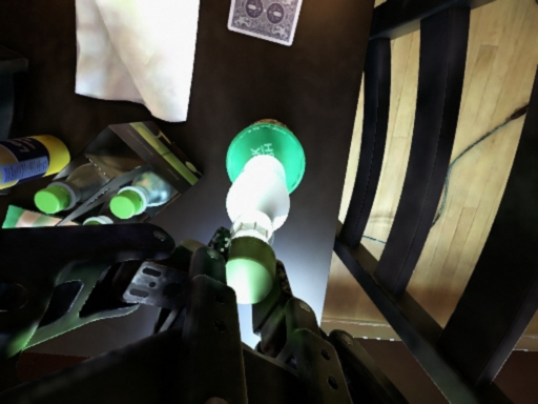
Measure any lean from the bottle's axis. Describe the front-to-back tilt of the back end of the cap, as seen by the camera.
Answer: Leaning away from the camera
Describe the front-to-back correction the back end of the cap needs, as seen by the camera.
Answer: Leaning toward the camera
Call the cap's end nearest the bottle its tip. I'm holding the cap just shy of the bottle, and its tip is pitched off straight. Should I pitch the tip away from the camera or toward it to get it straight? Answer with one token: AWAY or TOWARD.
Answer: AWAY
